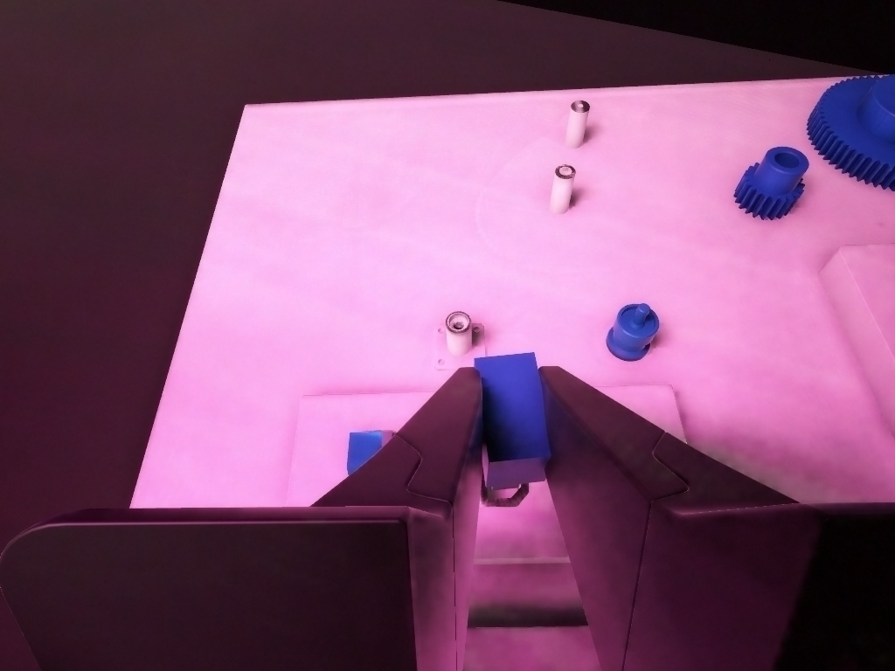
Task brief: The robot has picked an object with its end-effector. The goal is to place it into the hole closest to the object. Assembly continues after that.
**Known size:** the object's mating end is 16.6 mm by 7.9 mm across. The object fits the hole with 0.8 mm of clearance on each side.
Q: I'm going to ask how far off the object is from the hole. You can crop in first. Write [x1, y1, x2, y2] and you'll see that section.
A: [410, 380, 690, 660]
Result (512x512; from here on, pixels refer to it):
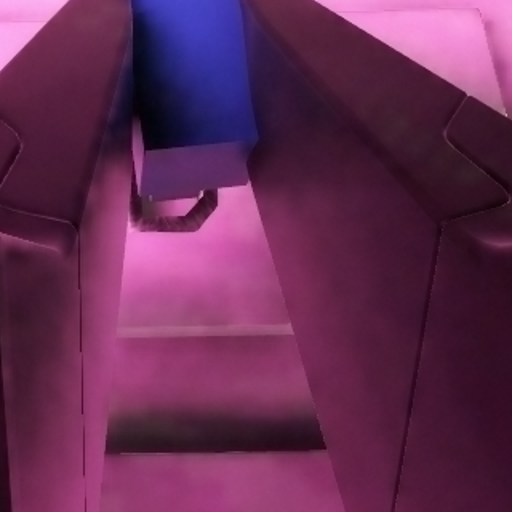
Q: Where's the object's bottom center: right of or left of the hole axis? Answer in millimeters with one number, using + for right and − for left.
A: 0
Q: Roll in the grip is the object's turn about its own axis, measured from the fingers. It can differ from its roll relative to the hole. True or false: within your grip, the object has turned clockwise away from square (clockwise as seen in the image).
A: False
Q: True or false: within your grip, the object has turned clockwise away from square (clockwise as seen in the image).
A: False
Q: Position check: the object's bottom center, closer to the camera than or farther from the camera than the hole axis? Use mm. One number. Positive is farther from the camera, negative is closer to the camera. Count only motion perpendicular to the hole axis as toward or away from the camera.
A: -8
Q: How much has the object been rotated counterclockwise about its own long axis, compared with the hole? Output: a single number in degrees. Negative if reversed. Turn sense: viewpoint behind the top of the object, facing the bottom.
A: +5
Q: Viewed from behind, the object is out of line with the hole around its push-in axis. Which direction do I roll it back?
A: Clockwise
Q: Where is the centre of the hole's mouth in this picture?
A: (170, 158)
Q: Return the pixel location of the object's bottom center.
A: (172, 132)
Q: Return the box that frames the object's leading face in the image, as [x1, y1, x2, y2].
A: [132, 69, 212, 201]
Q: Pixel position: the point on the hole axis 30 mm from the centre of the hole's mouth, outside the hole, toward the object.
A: (180, 87)
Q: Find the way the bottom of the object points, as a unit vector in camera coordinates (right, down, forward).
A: [0.03, 0.52, 0.85]
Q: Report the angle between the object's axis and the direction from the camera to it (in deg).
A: 20 deg
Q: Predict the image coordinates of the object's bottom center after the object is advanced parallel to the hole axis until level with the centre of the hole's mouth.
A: (162, 205)
